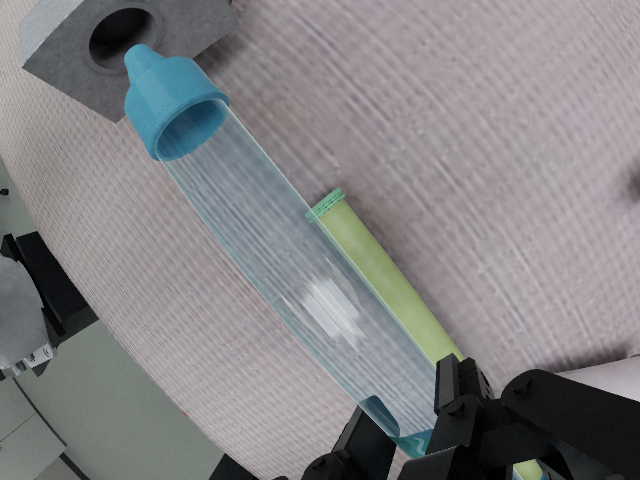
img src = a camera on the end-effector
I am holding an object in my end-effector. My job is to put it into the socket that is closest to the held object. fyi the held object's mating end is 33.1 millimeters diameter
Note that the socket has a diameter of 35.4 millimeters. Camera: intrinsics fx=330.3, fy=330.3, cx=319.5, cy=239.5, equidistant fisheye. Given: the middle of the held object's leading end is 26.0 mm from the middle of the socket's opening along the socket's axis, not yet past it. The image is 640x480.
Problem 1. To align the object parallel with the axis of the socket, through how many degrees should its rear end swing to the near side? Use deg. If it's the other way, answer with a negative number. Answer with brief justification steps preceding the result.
If it were straight, the object would be seen about 38° from end-on
It's seen about 46° from end-on
Its rear end leans 46 - 38 = 8° to the far side, so its leading end points to the near side
So: 8
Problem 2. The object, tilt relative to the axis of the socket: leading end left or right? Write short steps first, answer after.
Leading end at (135, 53)
50 mm back along its center line: (194, 134)
If it were straight, that would be at (177, 132)
The difference has a component of 14.3 px right
At about 2.89 px/mm, that's 14.3 / 2.89 = 4.9 mm
Its rear end leans asin(4.9 / 50) = 6° that way, so its leading end points left
So: left
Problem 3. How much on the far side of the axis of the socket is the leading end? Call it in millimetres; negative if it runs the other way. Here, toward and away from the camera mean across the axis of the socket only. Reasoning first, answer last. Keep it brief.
Leading end at (135, 53), socket at (123, 39)
Gap along the axis ≈ 26.0 mm
Pushed straight in, it lands at (121, 26)
Its miss has a component of 12.8 px to the near side
Scale that way ≈ 1.6 px/mm
Offset = 12.8 / 1.6 = 8.0 mm
So: -8.0
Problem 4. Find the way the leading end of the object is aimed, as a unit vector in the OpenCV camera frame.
[-0.63, -0.78, -0.03]
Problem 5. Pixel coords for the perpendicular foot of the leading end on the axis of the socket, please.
(137, 68)
